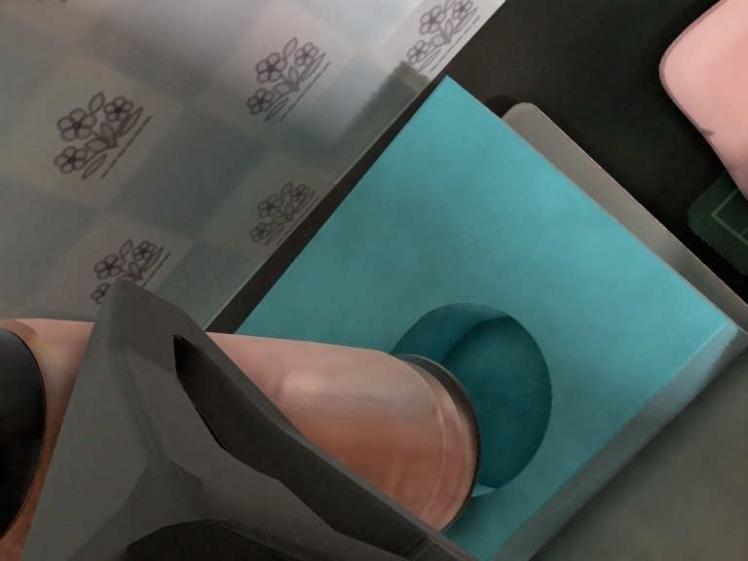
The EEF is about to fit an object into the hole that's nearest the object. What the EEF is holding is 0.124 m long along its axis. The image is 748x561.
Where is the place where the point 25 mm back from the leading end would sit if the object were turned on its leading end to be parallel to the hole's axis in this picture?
(347, 451)
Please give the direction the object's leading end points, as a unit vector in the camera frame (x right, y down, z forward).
[0.54, 0.17, 0.82]
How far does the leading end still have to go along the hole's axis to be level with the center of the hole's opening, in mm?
9.3 mm
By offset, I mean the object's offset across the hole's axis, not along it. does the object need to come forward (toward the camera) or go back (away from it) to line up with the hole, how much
forward, 12.0 mm
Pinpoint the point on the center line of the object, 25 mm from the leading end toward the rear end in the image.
(341, 448)
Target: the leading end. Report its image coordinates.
(399, 449)
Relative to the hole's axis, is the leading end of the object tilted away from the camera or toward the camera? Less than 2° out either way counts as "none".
Toward
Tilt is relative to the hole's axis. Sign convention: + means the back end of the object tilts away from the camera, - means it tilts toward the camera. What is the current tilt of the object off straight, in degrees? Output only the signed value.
+3
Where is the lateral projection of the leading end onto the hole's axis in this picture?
(443, 397)
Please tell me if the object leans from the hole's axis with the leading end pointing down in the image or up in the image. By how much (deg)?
2° down
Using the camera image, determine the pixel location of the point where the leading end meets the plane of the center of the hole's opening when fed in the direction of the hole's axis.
(416, 448)
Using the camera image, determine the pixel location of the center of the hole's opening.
(458, 398)
